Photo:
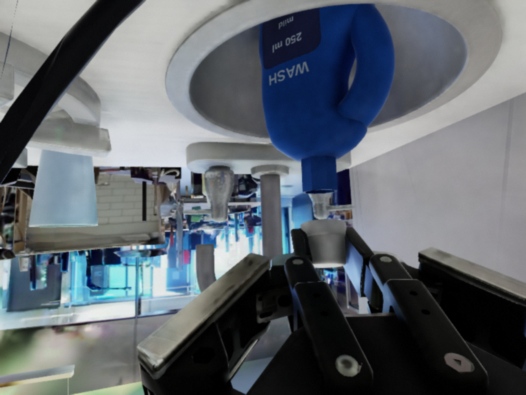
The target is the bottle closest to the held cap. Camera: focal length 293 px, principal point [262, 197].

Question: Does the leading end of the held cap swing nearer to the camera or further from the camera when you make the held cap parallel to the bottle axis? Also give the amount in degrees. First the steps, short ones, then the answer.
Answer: If it were straight, the held cap would be seen about 89° from end-on
It's seen about 76° from end-on
Its tail end leans 89 - 76 = 13° nearer to the camera, so its leading end points further from the camera
So: 13 degrees nearer
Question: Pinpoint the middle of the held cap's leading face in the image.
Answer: [322, 224]
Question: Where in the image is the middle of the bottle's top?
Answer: [320, 192]
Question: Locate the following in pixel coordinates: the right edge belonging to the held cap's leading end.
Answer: [345, 223]
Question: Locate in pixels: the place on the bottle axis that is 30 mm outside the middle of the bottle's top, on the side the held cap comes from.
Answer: [323, 246]
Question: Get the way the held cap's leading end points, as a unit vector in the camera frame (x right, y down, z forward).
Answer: [-0.01, -0.94, 0.33]
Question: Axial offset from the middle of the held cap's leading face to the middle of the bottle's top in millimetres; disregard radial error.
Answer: 18.1 mm
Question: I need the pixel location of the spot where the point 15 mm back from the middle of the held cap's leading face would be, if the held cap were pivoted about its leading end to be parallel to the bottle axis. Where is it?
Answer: [324, 251]
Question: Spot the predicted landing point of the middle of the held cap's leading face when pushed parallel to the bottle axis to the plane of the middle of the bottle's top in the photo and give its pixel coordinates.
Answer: [320, 193]
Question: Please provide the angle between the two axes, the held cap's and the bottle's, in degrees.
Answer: 13
